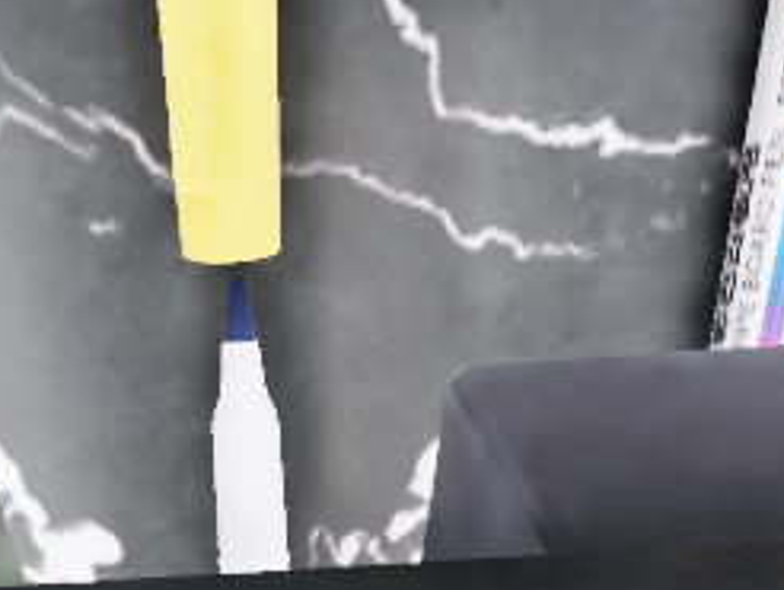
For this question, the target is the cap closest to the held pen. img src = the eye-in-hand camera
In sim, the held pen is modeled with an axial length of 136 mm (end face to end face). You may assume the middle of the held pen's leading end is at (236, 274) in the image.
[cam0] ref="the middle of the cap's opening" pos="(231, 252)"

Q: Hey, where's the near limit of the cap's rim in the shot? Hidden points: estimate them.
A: (231, 261)
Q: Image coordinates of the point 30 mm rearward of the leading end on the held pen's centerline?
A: (252, 528)
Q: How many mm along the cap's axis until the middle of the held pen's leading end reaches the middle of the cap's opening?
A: 3.4 mm
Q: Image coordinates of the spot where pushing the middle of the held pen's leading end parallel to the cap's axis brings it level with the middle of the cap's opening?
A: (234, 244)
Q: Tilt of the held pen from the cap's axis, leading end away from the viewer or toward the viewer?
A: Away
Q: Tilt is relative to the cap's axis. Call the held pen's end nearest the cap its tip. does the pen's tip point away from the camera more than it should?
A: yes
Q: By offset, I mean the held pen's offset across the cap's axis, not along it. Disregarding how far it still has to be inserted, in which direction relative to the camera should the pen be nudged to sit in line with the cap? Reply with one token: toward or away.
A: toward
